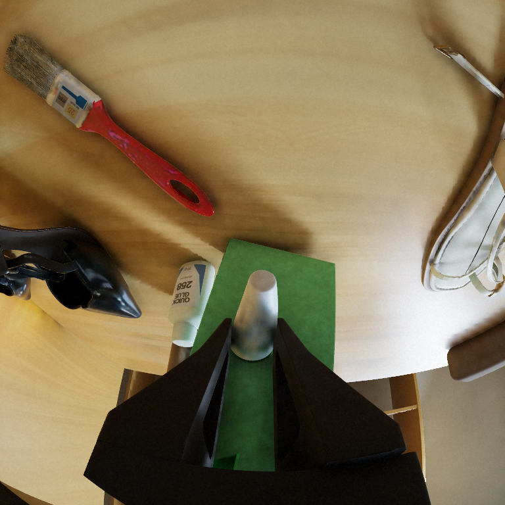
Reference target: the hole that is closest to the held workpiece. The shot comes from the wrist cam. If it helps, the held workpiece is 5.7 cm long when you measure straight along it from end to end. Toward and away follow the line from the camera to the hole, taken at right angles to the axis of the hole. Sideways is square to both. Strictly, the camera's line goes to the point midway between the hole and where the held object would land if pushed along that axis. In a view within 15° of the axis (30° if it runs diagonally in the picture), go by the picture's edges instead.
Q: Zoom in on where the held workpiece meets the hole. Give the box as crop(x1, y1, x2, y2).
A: crop(160, 250, 320, 410)
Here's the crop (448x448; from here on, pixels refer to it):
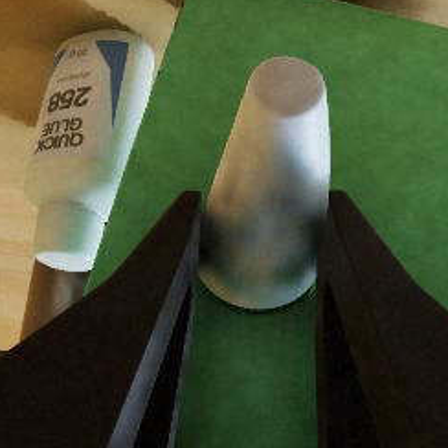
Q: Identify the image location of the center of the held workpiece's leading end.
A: (256, 254)
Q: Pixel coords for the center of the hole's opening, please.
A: (255, 249)
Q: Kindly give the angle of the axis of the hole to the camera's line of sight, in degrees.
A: 21
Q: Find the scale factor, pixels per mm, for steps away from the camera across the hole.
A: 4.6
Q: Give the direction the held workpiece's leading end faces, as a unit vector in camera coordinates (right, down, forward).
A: [-0.07, 0.65, 0.76]
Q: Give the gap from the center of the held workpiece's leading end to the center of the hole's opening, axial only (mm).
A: 9.7
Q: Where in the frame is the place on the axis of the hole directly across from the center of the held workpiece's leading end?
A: (262, 231)
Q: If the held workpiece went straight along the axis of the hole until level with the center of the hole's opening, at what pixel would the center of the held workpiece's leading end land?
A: (249, 270)
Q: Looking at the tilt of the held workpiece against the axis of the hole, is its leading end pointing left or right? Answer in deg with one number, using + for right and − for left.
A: 4
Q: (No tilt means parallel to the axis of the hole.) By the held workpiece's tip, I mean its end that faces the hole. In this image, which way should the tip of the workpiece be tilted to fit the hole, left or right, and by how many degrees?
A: Left, 4 degrees
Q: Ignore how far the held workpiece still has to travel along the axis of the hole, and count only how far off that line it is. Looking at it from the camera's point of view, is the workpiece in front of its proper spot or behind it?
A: front
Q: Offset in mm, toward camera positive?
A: 4.7 mm
